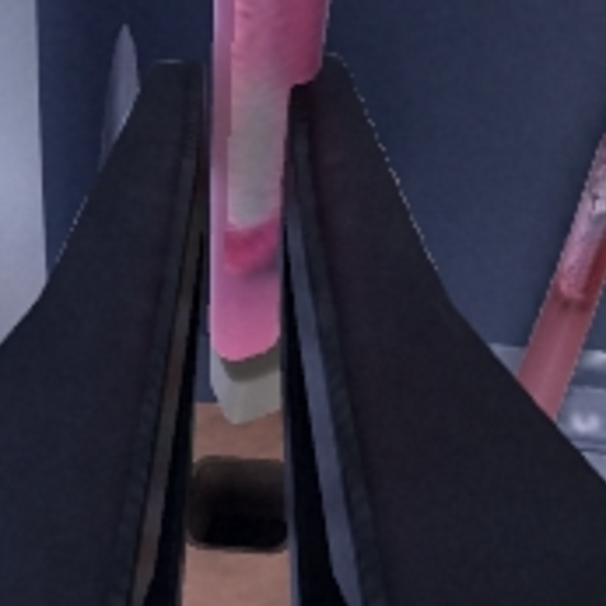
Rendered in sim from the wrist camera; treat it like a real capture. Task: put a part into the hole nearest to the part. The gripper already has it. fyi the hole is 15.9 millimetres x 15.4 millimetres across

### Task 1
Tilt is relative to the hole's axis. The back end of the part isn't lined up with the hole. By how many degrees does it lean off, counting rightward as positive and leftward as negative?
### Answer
+3°
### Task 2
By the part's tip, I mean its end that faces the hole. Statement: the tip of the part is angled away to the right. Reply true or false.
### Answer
false
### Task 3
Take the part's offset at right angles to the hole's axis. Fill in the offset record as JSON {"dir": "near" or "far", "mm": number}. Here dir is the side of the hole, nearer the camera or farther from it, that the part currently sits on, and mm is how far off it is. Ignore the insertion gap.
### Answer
{"dir": "far", "mm": 14}
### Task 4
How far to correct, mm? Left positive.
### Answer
3 mm
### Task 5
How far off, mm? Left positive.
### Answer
-3 mm
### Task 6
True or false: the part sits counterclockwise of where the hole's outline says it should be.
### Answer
True.
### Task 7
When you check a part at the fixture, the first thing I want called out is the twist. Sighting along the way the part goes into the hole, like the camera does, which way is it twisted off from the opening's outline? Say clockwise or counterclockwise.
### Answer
counterclockwise
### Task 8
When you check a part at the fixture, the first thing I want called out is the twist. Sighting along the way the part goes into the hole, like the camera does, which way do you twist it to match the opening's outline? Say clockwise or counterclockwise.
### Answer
clockwise
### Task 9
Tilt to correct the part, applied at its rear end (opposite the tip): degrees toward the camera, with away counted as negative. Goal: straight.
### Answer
-5°
